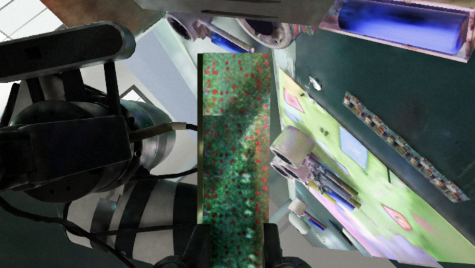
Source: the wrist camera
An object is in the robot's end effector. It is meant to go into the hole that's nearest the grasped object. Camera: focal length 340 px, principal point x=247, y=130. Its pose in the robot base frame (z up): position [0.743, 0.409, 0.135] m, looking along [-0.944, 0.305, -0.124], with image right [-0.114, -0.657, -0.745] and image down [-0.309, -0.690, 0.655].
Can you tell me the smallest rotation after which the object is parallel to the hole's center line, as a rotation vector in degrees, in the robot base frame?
[-5, 3, 0]
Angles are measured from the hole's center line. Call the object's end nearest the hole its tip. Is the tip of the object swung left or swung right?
It's swung left.
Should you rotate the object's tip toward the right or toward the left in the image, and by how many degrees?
Toward the right, 6°
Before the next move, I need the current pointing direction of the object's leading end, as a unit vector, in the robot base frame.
[0.36, 0.66, -0.65]
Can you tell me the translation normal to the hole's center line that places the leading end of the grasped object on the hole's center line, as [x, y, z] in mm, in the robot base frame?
[2.7, -1.5, 0.0]
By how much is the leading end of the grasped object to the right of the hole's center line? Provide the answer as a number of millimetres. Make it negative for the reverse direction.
0
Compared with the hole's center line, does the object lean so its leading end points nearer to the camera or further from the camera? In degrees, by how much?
1 degree nearer
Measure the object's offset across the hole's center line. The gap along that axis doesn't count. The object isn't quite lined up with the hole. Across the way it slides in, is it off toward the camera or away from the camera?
away
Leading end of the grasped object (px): x=233, y=53
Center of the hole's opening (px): x=239, y=14
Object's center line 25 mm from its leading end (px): x=233, y=108
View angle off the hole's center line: 74 degrees
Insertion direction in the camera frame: [0.11, -0.99, -0.04]
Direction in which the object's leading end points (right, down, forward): [0.01, -1.00, -0.06]
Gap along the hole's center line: 17 mm
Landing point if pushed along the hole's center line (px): x=237, y=16
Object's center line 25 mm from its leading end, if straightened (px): x=228, y=107
